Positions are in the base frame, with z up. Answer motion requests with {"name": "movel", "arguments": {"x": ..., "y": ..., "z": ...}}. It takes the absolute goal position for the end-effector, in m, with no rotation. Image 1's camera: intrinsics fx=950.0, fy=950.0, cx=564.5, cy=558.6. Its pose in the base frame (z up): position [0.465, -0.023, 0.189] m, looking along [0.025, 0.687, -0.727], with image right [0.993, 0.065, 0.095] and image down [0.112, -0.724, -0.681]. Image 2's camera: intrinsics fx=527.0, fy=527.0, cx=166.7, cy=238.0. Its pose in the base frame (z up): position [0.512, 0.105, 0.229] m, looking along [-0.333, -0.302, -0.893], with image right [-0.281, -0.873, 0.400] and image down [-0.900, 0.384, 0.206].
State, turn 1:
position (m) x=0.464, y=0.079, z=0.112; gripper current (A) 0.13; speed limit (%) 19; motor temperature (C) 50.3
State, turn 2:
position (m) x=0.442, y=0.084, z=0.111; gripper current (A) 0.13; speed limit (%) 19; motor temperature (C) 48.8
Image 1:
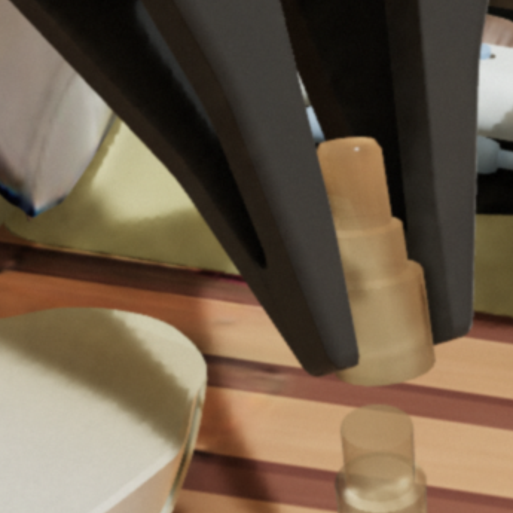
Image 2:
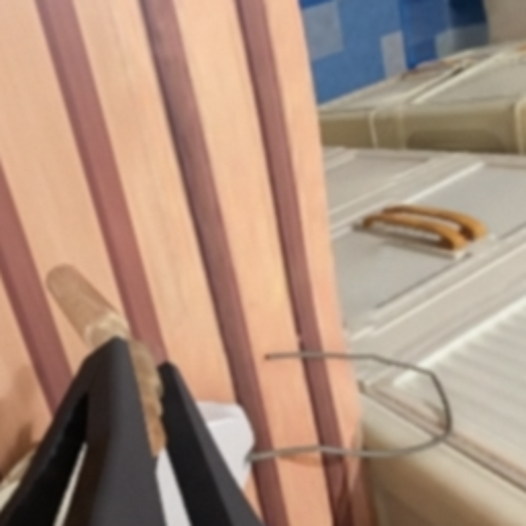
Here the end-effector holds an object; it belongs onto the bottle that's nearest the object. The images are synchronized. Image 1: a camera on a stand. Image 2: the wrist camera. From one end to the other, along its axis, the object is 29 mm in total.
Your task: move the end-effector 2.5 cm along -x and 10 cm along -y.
{"name": "movel", "arguments": {"x": 0.417, "y": -0.016, "z": 0.111}}
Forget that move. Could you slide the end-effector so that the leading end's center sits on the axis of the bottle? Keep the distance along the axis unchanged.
{"name": "movel", "arguments": {"x": 0.441, "y": 0.083, "z": 0.111}}
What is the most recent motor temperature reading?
48.8 C
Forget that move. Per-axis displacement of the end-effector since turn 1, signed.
x=-0.022, y=0.005, z=-0.001
